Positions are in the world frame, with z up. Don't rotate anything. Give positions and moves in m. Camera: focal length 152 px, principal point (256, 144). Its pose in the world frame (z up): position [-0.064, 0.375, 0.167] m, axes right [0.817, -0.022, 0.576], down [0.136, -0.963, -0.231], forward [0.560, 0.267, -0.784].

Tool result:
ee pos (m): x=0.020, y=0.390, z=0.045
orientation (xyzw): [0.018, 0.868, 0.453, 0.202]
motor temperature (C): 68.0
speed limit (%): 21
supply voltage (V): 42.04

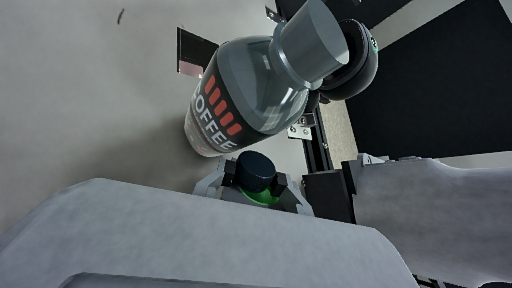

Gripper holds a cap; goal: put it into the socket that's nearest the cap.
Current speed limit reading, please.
21%
